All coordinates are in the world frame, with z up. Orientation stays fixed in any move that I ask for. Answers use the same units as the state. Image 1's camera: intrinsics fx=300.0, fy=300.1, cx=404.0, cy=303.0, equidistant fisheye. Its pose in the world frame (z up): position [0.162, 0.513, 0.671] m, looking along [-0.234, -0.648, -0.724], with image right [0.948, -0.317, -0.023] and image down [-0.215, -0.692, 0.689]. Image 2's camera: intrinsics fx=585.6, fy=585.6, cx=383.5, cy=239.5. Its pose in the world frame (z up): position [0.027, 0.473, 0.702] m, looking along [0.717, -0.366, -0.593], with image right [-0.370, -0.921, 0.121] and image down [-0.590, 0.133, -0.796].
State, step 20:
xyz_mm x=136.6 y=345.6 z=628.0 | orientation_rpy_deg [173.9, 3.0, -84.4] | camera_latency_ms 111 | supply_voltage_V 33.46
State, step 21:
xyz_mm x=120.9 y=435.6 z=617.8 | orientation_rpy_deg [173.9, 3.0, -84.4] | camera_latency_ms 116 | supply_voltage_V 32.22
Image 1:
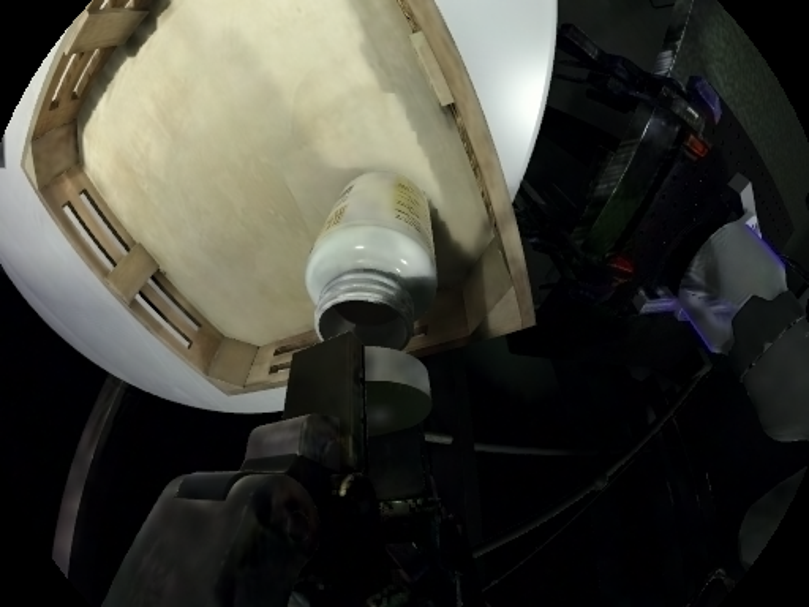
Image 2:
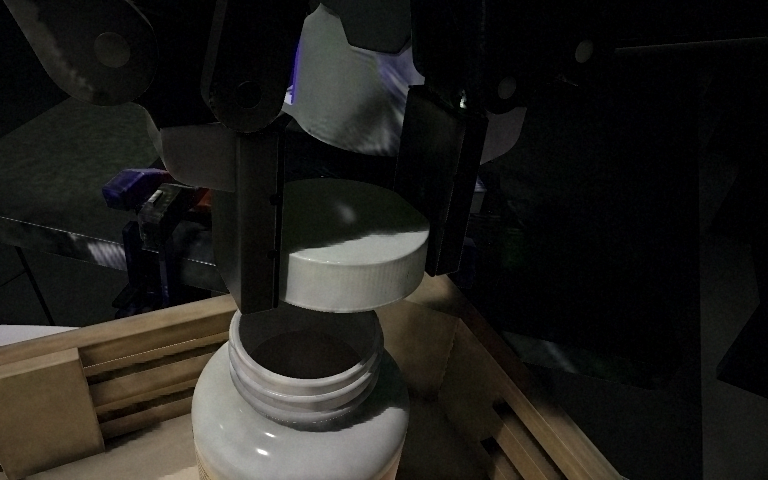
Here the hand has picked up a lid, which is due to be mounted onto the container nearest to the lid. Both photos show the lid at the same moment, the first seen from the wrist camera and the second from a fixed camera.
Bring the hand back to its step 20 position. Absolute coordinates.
x=136.6 y=345.6 z=628.0
